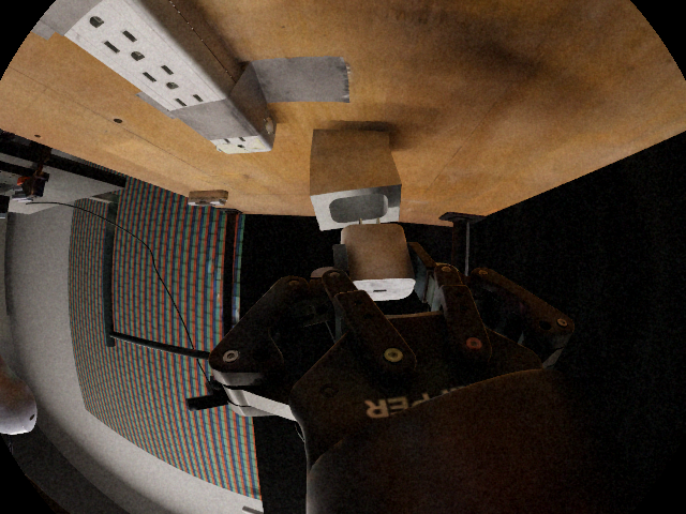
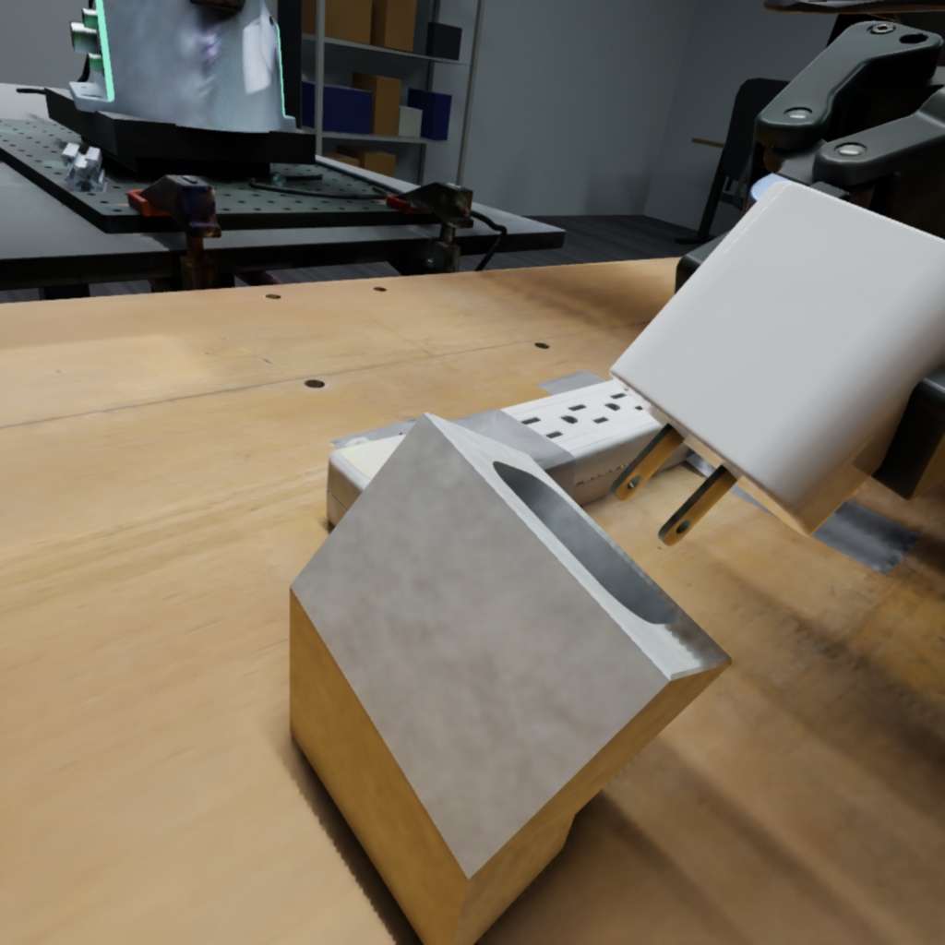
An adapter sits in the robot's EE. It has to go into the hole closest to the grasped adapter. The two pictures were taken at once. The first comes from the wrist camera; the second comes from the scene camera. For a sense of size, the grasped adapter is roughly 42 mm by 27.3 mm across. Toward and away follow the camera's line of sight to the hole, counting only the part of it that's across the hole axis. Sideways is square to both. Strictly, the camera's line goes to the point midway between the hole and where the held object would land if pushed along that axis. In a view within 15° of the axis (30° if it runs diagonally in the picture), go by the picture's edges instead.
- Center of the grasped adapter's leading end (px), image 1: (368, 219)
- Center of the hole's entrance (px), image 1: (359, 209)
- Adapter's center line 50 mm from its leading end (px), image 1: (378, 279)
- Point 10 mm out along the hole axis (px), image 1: (360, 219)
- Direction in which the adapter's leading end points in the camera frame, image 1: [-0.06, -0.81, 0.58]
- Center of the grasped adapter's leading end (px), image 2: (638, 518)
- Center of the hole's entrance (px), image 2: (582, 538)
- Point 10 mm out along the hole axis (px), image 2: (618, 499)
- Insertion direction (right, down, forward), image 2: [-0.61, 0.75, 0.24]
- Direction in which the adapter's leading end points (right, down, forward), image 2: [-0.64, 0.75, 0.18]
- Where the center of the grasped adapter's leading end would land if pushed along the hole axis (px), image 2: (601, 559)
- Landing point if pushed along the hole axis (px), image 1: (366, 209)
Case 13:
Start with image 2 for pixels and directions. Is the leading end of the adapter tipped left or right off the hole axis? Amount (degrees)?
Left, 1°
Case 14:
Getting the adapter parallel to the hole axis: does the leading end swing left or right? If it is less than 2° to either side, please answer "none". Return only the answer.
none
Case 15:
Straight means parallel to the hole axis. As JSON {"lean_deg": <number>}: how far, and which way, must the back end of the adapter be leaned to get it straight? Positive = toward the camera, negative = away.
{"lean_deg": 4}
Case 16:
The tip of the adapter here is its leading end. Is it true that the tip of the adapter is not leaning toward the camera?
No
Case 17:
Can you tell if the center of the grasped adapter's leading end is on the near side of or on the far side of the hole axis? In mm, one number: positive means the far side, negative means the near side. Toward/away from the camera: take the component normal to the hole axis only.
-3
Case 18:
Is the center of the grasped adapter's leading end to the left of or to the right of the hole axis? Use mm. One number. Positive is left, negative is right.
-5
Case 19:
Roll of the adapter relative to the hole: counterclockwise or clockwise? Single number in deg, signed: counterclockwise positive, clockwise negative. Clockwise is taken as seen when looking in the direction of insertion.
-8
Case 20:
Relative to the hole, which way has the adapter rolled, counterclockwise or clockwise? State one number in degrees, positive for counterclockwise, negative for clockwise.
-8
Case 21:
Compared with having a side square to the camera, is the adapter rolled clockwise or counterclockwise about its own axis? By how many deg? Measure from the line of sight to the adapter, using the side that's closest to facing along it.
Clockwise, 26°
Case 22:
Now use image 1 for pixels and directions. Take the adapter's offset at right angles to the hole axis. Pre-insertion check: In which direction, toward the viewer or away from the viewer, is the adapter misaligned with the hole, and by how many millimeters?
Away from the viewer, 2 mm
